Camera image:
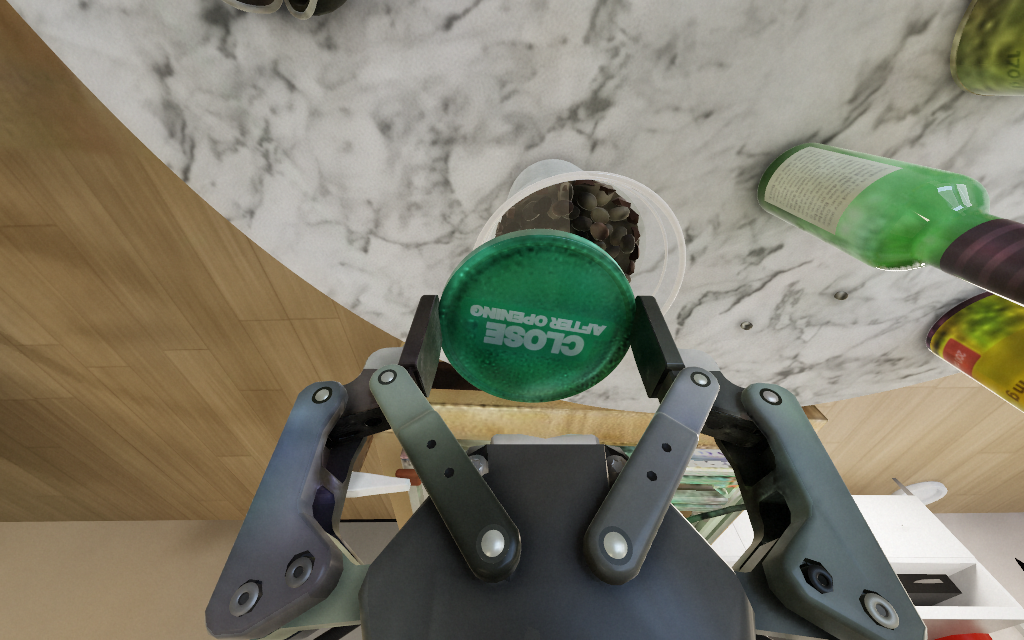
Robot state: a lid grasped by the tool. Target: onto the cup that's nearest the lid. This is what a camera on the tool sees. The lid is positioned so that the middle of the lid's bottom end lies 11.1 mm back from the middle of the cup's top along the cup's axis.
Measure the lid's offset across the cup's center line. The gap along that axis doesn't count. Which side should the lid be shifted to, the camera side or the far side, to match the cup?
The camera side, 9 mm.

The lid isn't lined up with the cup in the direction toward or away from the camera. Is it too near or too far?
Too far

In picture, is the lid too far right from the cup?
No

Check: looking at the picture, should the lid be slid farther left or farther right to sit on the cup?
Farther right

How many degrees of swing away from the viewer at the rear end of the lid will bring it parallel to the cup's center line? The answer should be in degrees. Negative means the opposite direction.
4

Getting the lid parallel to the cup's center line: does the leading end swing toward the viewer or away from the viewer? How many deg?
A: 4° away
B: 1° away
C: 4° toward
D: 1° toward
C
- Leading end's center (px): [535, 323]
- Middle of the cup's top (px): [575, 285]
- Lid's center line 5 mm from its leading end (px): [535, 329]
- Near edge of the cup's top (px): [560, 174]
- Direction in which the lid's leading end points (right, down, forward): [0.01, -0.53, 0.85]
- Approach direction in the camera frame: [0.00, -0.59, 0.81]
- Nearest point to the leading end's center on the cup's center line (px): [579, 298]
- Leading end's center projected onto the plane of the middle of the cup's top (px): [533, 309]
